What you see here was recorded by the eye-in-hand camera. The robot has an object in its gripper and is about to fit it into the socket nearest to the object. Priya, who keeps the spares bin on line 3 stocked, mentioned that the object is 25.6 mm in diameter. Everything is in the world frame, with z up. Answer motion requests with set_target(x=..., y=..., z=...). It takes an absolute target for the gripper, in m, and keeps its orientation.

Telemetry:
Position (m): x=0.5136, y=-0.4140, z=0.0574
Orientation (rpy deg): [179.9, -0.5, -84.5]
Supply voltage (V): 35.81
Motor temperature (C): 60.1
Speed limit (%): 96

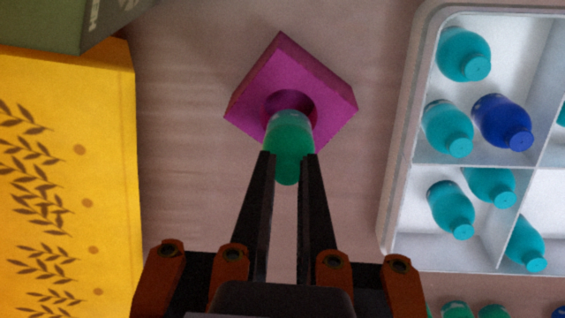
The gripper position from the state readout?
x=0.5136, y=-0.4140, z=0.0574

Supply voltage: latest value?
35.81 V
